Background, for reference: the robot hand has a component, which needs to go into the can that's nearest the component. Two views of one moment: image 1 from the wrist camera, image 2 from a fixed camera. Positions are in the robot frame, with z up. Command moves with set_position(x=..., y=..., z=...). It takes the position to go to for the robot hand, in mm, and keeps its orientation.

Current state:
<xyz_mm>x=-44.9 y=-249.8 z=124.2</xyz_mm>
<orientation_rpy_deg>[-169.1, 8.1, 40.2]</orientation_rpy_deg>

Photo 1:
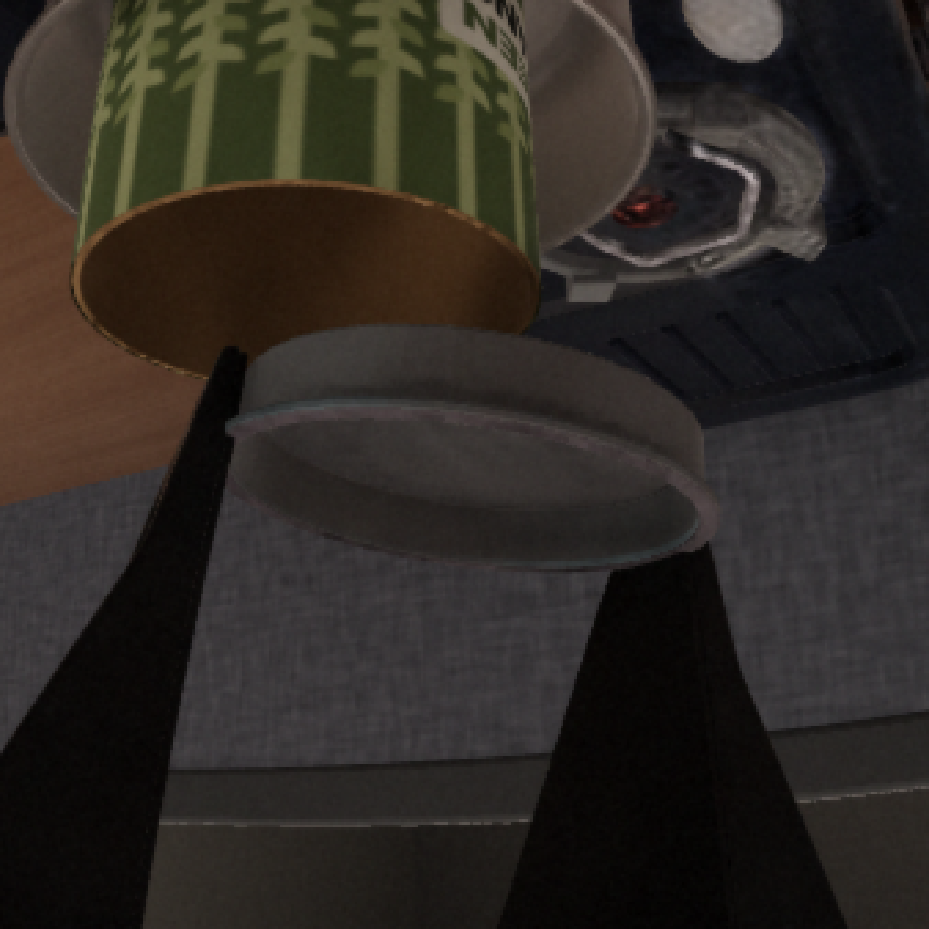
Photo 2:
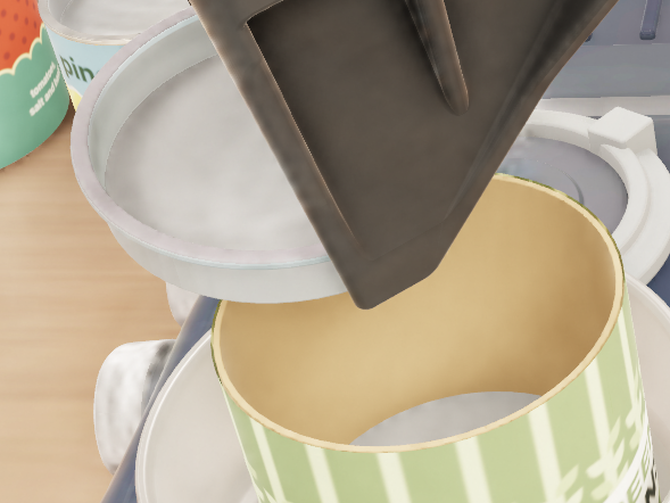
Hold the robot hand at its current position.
set_position(x=-44.9, y=-249.8, z=124.2)
